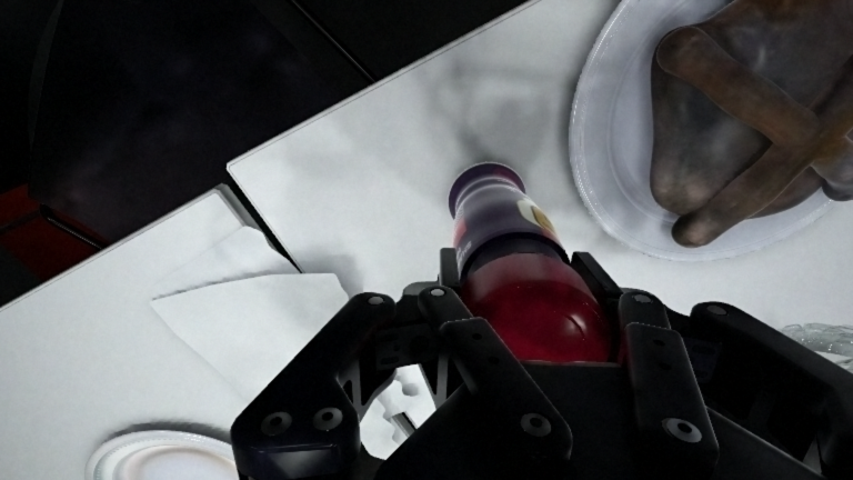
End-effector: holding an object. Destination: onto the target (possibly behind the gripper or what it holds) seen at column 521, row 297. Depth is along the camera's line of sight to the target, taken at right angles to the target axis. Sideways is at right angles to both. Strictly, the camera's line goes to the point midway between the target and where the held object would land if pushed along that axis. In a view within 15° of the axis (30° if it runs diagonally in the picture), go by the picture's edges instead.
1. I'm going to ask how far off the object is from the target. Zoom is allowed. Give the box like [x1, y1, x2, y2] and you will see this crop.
[420, 160, 650, 390]
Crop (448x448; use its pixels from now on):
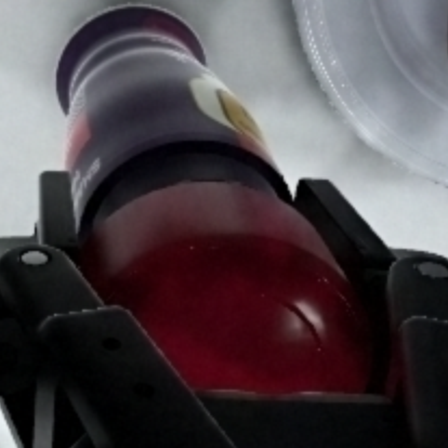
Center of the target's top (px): (197, 268)
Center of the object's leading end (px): (198, 303)
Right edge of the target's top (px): (299, 237)
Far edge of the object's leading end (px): (233, 406)
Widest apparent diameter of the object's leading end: 273 px
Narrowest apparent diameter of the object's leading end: 228 px
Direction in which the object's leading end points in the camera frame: [0.04, -0.37, 0.93]
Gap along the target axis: 13.8 mm
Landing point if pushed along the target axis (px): (184, 261)
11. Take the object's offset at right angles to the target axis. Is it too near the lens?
Yes
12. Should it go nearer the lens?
No
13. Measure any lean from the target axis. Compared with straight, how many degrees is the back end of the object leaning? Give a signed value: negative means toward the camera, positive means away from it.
-5°
